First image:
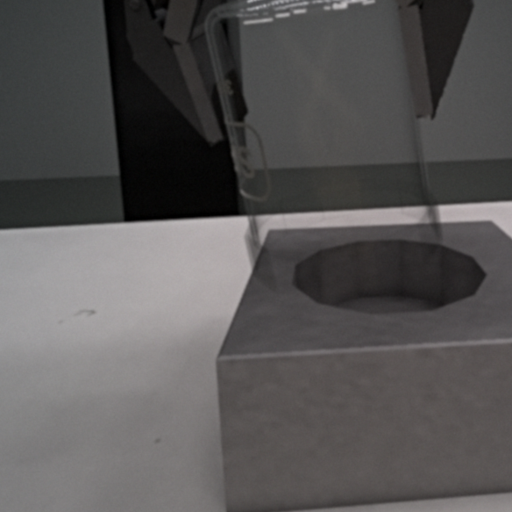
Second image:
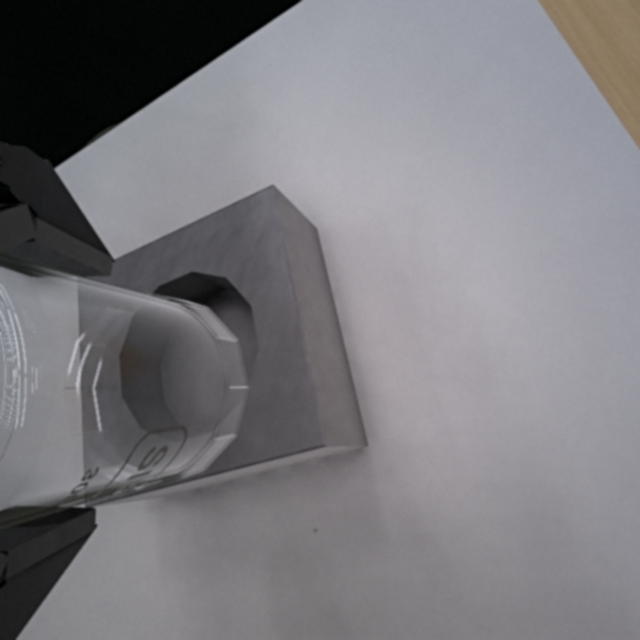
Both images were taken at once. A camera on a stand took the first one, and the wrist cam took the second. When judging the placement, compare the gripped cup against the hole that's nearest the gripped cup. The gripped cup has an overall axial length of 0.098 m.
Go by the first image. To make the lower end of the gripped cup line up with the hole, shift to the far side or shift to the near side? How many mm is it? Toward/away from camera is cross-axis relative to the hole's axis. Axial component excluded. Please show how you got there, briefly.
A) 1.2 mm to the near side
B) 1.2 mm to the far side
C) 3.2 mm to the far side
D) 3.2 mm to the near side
The first image: leading end at (347, 247), hole at (387, 269)
The second image: leading end at (166, 387), hole at (183, 353)
Let g be the gap along the axis, d the offset away from the first image's camera, and s the offset to the right in the first image
s ≈ -16.0 mm
In the first image it looks 8.7 mm out along the axis: 0.93 g + 0.37 d + 0.02 s = 8.7
In the second image it looks 2.6 mm out along the axis: 0.66 g + 0.68 d + 0.32 s = 2.6
Solving: g = 8.4 mm, d = 3.2 mm
Final answer: D
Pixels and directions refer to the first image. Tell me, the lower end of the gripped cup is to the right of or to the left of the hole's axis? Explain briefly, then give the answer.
Leading end at (347, 247), hole at (387, 269)
Gap along the axis ≈ 8.4 mm
Pushed straight in, it lands at (348, 267)
Its miss has a component of 39.5 px left
Scale that way ≈ 2.47 px/mm
Offset = 39.5 / 2.47 = 16.0 mm
Final answer: left
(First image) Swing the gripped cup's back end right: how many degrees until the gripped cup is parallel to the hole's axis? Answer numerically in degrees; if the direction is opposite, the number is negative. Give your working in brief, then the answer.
Leading end at (347, 247)
50 mm back along its center line: (326, 127)
If it were straight, that would be at (344, 124)
The difference has a component of 17.2 px left
At about 2.6 px/mm, that's 17.2 / 2.6 = 6.6 mm
Its back end leans asin(6.6 / 50) = 8° that way, so its leading end points right
Final answer: 8
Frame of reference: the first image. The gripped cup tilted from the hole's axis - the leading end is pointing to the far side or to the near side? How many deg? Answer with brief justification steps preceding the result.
If it were straight, the gripped cup would be seen about 71° from end-on
It's seen about 66° from end-on
Its back end leans 71 - 66 = 5° to the near side, so its leading end points to the far side
Final answer: 5° to the far side
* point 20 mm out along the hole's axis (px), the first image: (387, 221)
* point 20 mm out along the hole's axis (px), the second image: (151, 344)
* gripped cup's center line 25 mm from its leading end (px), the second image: (126, 387)
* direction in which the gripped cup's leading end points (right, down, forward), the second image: [0.29, 0.13, 0.95]
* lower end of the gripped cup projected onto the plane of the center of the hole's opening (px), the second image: (179, 389)
